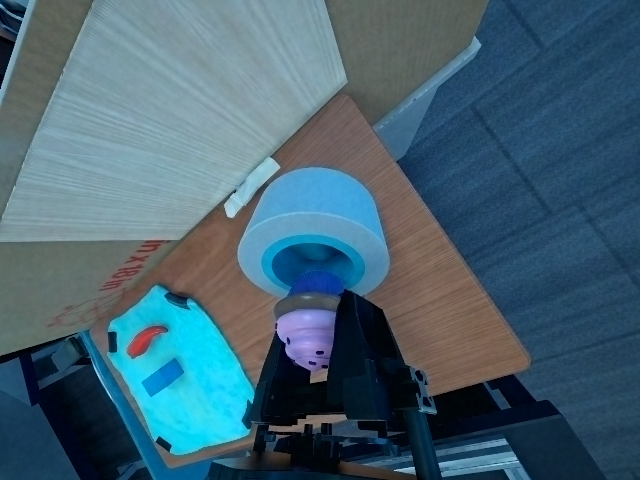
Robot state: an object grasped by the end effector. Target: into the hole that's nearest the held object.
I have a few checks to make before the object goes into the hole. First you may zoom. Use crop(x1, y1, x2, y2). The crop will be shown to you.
crop(210, 190, 400, 380)
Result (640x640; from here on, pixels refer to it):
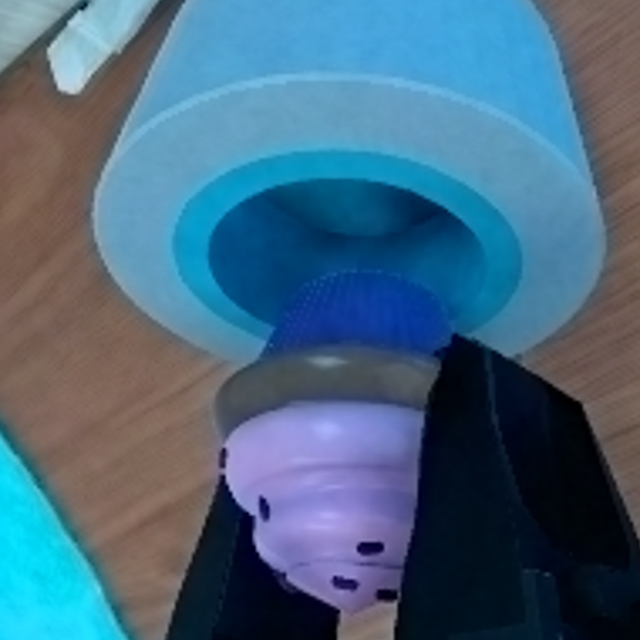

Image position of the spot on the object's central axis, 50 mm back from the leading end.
[351, 609]

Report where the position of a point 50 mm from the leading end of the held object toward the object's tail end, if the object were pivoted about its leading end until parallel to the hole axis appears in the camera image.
[350, 610]

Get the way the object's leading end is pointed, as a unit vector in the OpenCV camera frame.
[0.04, -0.70, 0.71]

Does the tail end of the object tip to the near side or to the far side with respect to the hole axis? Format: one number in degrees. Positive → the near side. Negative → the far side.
1

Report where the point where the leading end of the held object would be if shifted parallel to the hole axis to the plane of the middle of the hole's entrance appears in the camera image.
[367, 304]

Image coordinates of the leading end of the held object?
[367, 311]

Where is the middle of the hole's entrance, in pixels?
[347, 273]

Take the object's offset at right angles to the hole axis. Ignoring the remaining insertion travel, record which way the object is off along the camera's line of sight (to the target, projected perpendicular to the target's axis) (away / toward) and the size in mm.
Away, 10.4 mm

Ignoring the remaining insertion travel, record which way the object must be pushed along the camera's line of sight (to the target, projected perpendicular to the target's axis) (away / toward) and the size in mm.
Toward, 10.4 mm
